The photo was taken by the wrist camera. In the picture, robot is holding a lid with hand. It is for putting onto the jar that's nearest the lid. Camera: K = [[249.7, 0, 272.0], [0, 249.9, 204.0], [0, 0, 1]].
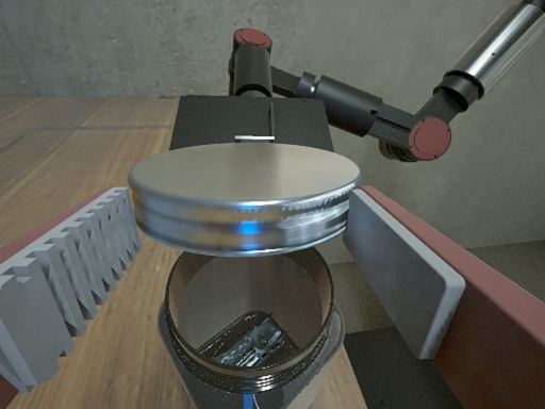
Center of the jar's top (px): (252, 277)
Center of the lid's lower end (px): (251, 198)
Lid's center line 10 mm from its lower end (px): (250, 175)
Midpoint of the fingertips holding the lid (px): (244, 217)
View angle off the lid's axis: 68 degrees
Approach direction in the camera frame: [-0.06, 0.78, 0.62]

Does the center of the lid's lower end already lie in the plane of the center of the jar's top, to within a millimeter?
No
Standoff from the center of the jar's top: 37 mm
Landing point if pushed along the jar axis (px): (251, 258)

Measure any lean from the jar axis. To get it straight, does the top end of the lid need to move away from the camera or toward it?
Toward

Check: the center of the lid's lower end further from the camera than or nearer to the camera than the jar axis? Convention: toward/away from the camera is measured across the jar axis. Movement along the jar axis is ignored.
Further

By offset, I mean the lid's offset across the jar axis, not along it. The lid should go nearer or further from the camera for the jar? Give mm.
Nearer, 11 mm.

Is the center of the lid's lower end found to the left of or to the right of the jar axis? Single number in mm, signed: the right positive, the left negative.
-1
